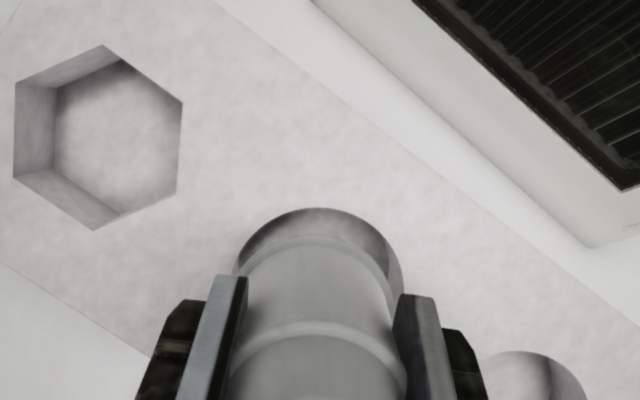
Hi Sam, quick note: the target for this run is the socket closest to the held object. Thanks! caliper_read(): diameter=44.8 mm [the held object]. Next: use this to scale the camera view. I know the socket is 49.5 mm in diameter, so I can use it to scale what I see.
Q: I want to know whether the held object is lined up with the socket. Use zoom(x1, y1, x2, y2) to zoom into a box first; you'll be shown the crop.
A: zoom(160, 100, 460, 400)
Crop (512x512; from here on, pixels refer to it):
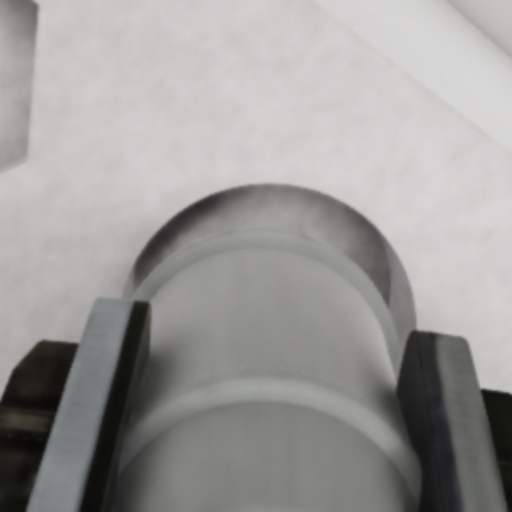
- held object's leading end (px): (257, 361)
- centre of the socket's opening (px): (268, 330)
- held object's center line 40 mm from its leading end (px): (262, 488)
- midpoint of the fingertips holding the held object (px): (267, 376)
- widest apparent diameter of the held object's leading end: 280 px
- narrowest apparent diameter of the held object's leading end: 265 px
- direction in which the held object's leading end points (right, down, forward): [-0.03, -0.16, 0.99]
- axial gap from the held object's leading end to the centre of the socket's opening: 5.4 mm
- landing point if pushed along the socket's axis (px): (256, 349)
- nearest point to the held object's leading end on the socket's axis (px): (269, 341)
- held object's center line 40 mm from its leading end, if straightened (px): (267, 489)
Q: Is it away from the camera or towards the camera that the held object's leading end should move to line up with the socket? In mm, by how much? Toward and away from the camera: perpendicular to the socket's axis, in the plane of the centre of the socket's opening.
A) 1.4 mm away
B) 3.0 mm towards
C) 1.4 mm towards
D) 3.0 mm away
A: B
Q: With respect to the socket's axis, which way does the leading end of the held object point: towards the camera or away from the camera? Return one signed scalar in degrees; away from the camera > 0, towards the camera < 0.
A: 0
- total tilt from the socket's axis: 1°
